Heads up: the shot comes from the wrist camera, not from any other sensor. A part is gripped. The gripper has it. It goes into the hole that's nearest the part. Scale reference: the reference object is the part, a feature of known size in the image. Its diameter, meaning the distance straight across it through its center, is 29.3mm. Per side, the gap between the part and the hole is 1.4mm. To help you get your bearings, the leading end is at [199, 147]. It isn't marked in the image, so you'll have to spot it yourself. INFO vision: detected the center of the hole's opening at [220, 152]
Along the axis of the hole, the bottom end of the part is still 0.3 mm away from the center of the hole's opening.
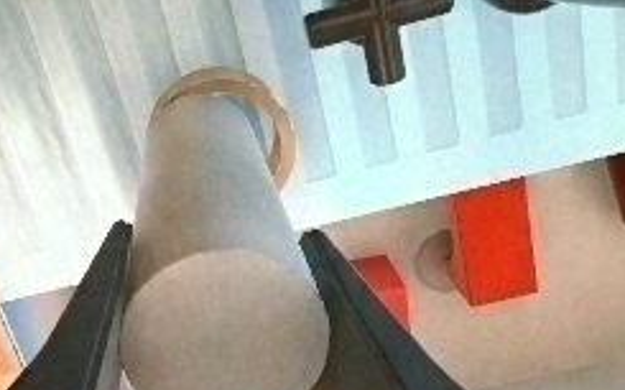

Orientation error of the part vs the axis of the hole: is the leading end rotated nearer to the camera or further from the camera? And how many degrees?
further, 1 degree

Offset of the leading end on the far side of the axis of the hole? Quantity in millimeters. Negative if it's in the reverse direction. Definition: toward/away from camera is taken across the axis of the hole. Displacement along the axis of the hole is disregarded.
-2.3

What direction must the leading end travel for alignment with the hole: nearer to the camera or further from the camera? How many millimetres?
further, 2.3 mm

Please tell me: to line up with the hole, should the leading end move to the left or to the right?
right

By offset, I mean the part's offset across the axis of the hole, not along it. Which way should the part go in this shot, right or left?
It should go right.
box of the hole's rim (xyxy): [160, 93, 281, 207]
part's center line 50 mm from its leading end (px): [209, 227]
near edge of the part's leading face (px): [193, 93]
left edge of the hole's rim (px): [160, 159]
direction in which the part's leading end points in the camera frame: [-0.01, -0.32, 0.95]
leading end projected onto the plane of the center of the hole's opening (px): [199, 146]
